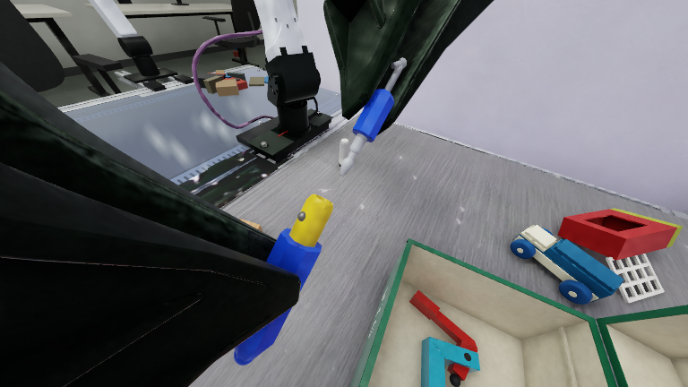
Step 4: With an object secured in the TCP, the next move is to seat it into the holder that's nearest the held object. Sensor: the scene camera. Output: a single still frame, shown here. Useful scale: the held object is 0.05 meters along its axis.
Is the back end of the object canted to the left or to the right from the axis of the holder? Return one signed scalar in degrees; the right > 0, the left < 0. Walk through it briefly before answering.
Leading end at (341, 175)
30 mm back along its center line: (378, 105)
If it were straight, that would be at (377, 105)
The difference has a component of 1.6 px to the right
At about 2.65 px/mm, that's 1.6 / 2.65 = 0.6 mm
Its back end leans asin(0.6 / 30) = 1° that way, so its leading end points to the left
Answer: 1
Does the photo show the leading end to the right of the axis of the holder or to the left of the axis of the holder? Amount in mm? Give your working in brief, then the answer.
Leading end at (341, 175), holder at (323, 199)
Gap along the axis ≈ 11.4 mm
Pushed straight in, it lands at (327, 202)
Its miss has a component of 5.7 px to the right
Scale that way ≈ 2.58 px/mm
Offset = 5.7 / 2.58 = 2.2 mm
Answer: 2.2 mm right
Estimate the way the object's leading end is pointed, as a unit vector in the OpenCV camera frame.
[-0.47, 0.88, 0.02]
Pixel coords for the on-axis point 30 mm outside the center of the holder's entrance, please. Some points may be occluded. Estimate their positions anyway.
(358, 130)
